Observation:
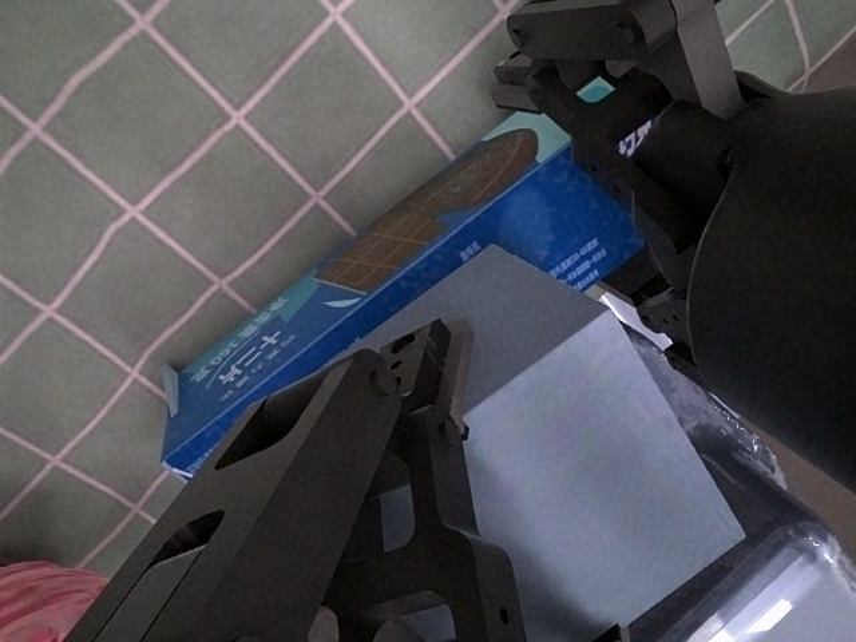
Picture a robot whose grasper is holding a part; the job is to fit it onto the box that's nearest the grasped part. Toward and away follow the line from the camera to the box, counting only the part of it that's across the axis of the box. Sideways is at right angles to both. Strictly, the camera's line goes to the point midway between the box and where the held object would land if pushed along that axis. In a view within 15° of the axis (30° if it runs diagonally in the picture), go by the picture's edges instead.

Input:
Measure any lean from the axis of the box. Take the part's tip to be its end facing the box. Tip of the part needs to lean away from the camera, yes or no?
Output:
No
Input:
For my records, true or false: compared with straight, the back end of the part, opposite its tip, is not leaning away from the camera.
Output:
True
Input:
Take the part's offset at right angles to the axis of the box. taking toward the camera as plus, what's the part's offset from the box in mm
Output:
-14.6 mm
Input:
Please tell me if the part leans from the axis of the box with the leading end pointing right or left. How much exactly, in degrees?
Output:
0 degrees
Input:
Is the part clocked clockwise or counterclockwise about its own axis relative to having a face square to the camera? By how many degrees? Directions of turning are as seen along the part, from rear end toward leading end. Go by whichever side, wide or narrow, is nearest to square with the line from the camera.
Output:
counterclockwise, 1 degree
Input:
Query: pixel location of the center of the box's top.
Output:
(462, 310)
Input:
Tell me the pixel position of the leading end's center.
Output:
(464, 394)
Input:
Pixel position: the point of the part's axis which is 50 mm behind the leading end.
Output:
(520, 475)
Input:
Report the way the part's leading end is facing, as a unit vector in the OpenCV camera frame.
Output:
[-0.22, -0.29, 0.93]
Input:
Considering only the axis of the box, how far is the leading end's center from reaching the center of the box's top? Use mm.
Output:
16.7 mm
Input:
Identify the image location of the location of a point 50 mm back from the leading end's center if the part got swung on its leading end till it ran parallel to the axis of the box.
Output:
(534, 489)
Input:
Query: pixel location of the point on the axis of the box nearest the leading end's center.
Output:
(481, 329)
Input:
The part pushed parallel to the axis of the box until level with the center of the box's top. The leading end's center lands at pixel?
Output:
(447, 371)
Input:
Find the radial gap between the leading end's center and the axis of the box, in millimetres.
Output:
22.5 mm
